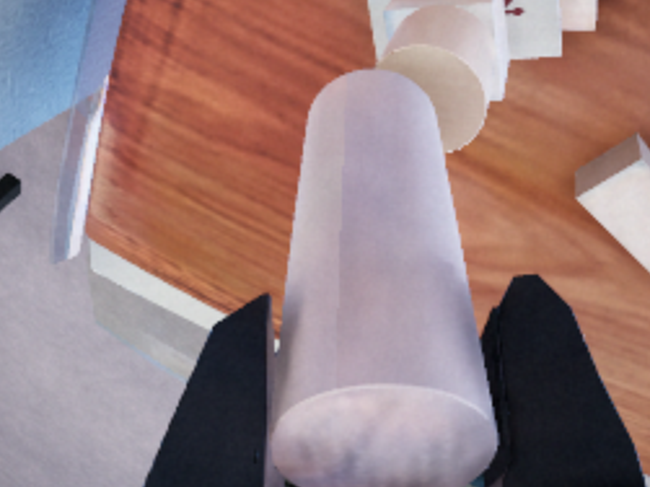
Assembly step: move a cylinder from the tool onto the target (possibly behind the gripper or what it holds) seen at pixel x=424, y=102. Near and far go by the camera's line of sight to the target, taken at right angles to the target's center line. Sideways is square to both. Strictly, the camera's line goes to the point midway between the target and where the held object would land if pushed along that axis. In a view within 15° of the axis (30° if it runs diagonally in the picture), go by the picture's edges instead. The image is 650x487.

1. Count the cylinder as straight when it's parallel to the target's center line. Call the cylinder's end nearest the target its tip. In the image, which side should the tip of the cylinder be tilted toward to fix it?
Right
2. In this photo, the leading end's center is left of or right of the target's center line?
Left
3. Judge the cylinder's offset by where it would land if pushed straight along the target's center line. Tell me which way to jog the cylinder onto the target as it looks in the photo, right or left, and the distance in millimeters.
Right, 9.1 millimeters
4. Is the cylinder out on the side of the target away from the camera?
Yes
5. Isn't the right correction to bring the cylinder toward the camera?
Yes
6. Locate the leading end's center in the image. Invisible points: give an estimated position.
(372, 126)
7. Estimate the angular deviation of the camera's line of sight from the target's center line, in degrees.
28.7°
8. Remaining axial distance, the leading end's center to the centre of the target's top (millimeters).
9.0 mm
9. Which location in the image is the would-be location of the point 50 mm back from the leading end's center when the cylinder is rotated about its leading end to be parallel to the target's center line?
(304, 262)
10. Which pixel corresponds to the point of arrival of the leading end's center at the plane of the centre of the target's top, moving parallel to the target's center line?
(380, 108)
